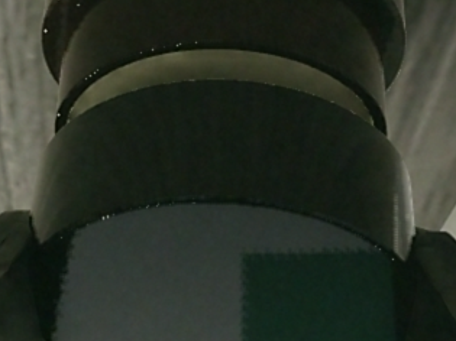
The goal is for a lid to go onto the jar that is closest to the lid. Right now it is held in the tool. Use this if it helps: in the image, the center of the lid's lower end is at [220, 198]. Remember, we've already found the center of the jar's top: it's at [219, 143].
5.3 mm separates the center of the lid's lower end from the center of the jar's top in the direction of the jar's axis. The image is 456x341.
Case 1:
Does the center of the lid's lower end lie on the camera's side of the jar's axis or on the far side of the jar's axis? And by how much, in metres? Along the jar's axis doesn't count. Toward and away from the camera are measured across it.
far side, 0.0041 m
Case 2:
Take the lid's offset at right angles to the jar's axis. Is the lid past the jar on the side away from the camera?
Yes
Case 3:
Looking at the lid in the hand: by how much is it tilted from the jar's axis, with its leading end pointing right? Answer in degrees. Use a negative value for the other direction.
0
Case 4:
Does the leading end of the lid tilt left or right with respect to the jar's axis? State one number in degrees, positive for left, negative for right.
0
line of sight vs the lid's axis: 55°
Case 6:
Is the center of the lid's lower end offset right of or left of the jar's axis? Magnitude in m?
right, 0.0004 m
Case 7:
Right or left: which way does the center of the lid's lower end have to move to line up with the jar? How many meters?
left, 0.0004 m
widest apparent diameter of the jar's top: 335 px
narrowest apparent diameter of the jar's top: 182 px
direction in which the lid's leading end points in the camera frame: [0.07, -0.78, 0.62]
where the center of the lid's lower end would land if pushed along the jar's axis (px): [221, 161]
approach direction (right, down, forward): [0.06, -0.83, 0.56]
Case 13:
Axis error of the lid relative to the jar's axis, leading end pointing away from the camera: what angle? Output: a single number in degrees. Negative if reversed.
4
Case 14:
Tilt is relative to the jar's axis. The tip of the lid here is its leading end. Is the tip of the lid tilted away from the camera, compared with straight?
Yes
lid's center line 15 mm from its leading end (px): [217, 307]
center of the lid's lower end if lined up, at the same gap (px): [218, 180]
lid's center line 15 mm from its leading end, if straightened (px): [218, 311]
